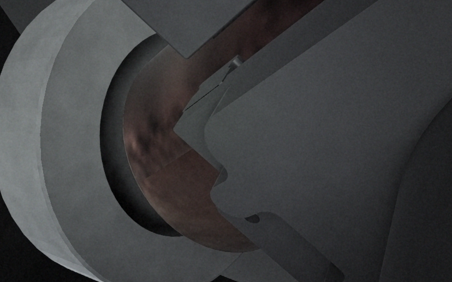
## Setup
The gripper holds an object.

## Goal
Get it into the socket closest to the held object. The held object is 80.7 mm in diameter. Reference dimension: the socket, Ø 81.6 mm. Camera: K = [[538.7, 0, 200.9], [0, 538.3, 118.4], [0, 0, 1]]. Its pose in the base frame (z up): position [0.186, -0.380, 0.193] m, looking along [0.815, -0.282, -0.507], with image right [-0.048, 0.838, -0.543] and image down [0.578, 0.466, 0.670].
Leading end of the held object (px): (221, 143)
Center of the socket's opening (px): (187, 132)
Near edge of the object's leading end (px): (122, 146)
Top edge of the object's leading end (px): (204, 48)
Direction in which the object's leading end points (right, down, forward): [-0.53, 0.38, 0.76]
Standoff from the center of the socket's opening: 17.5 mm
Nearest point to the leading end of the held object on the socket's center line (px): (219, 134)
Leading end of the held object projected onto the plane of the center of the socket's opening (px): (189, 141)
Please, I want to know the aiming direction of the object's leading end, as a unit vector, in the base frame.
[0.86, -0.48, 0.15]
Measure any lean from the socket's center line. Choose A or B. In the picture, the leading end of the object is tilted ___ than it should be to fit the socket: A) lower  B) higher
A
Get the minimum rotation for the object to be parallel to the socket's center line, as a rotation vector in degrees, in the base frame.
[7, 5, -23]
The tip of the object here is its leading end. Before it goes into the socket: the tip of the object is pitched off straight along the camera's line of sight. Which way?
Away from the lens
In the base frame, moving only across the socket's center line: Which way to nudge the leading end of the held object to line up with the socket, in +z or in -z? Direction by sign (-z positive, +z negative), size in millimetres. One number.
+1.6
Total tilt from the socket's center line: 24.9°
